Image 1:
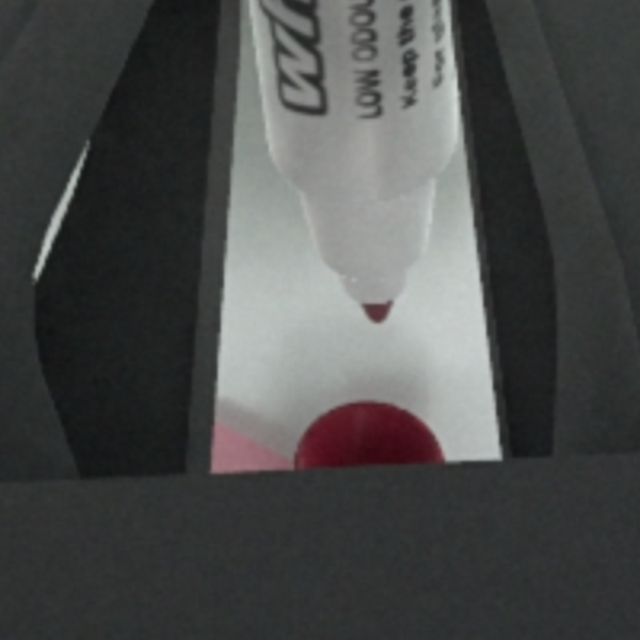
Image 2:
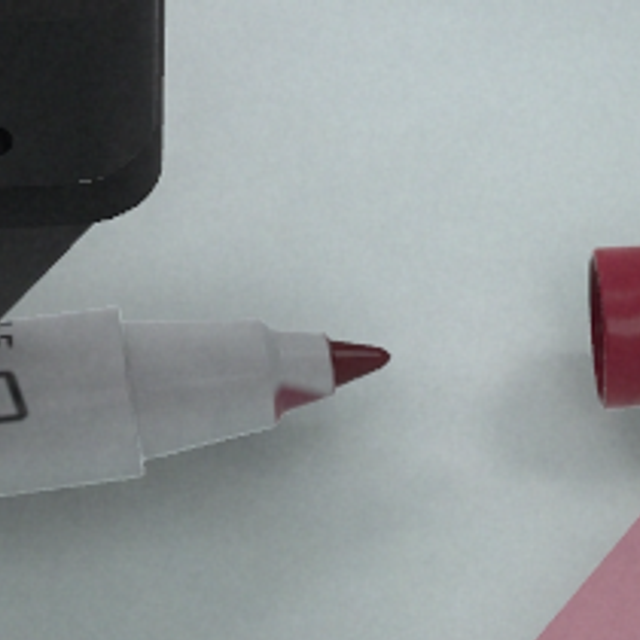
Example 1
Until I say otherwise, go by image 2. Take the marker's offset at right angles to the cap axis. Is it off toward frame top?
No

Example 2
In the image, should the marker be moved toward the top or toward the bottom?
Top

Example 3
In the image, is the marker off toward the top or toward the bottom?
Bottom

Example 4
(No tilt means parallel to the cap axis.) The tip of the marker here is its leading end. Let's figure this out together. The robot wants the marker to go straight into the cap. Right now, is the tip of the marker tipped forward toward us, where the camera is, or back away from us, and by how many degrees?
Back away from us, 5 degrees.

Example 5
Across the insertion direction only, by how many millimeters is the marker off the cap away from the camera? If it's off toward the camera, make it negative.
+1 mm

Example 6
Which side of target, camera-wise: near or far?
Far.

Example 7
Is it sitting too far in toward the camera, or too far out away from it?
Too far out away from it

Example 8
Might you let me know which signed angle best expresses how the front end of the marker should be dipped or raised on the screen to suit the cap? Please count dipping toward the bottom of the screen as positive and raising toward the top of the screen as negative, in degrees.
+4°

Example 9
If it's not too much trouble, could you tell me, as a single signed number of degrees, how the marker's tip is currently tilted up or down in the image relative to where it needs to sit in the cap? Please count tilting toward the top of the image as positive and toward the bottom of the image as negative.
+4°
